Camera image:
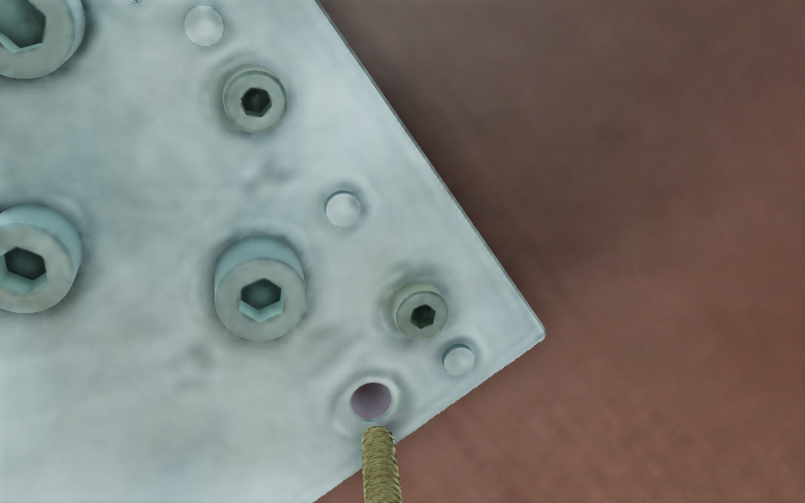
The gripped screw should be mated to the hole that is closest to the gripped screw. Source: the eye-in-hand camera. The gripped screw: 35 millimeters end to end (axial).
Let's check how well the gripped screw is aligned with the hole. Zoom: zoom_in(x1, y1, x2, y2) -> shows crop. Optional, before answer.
zoom_in(290, 283, 510, 503)
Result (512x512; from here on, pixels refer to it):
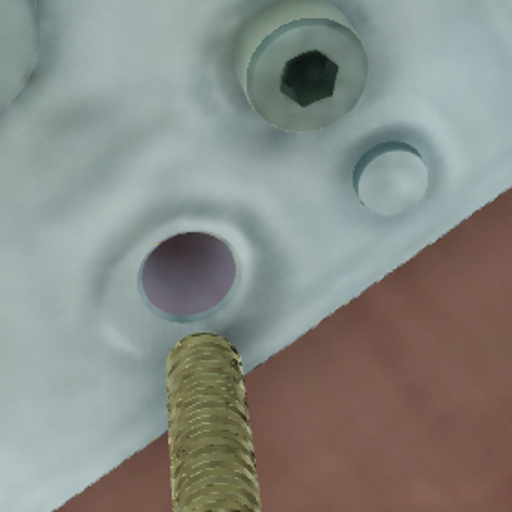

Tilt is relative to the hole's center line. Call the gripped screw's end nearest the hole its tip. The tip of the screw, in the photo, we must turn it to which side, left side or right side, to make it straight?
left

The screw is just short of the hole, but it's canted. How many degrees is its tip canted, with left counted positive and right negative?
-6°

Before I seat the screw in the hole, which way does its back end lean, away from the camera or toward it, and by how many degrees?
Toward the camera, by 7 degrees.

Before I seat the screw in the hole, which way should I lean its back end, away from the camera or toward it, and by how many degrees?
Away from the camera, by 7 degrees.

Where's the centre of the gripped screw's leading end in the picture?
(203, 358)

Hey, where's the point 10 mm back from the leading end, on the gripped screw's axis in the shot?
(211, 441)

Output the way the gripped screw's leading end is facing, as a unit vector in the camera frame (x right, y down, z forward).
[-0.07, -0.28, 0.96]

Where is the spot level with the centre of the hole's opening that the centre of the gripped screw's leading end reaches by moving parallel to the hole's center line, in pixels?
(179, 282)
